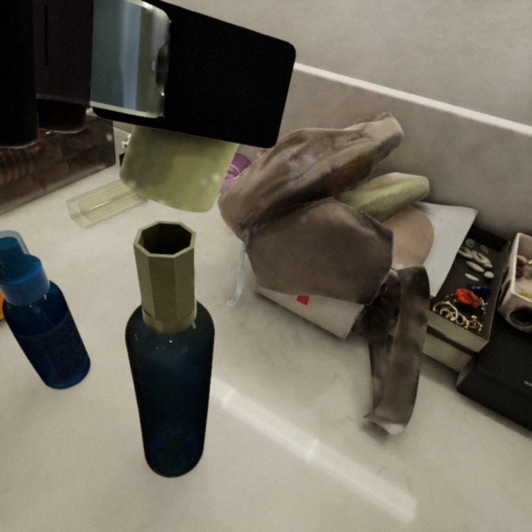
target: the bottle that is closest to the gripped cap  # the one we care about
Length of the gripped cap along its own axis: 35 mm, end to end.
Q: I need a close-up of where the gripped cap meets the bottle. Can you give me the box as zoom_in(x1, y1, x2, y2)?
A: zoom_in(20, 90, 320, 390)
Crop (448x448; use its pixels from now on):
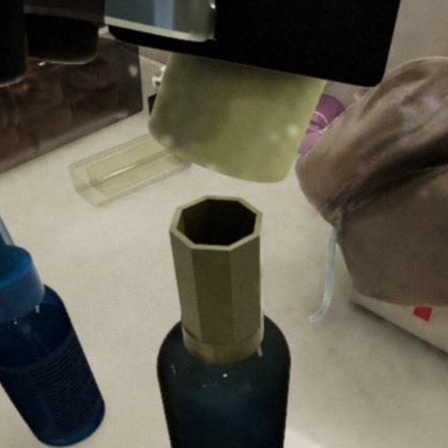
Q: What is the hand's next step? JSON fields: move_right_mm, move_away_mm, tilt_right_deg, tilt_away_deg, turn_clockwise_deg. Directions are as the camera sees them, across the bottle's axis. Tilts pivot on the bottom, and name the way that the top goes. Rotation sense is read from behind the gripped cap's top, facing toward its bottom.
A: {"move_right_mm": -1.1, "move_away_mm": 12.3, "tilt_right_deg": -21, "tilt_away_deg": -16, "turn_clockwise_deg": 0}
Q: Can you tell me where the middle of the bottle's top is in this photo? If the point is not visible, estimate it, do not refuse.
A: (217, 221)
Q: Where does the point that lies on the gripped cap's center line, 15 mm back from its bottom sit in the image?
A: (245, 74)
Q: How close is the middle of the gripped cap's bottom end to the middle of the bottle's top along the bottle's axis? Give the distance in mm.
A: 24.3 mm
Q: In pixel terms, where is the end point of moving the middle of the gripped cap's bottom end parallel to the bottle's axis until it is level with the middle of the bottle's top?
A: (225, 257)
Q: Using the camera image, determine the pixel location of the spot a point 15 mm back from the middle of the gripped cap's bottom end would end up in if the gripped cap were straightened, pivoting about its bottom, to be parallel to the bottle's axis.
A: (212, 74)
